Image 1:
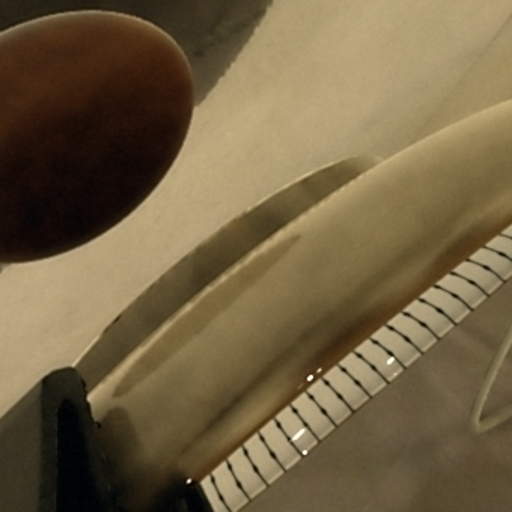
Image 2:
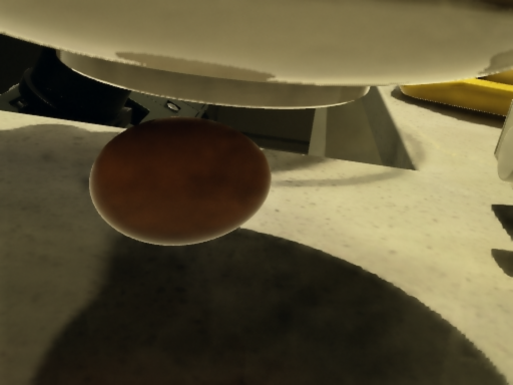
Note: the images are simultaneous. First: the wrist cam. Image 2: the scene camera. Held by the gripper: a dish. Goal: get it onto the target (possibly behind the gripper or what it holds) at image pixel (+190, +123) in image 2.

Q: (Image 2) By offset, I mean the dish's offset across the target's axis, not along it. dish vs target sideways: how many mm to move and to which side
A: 6 mm, left
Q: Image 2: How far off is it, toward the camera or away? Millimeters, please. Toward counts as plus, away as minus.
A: +16 mm
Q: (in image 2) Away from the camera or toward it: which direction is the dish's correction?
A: Away from the camera.
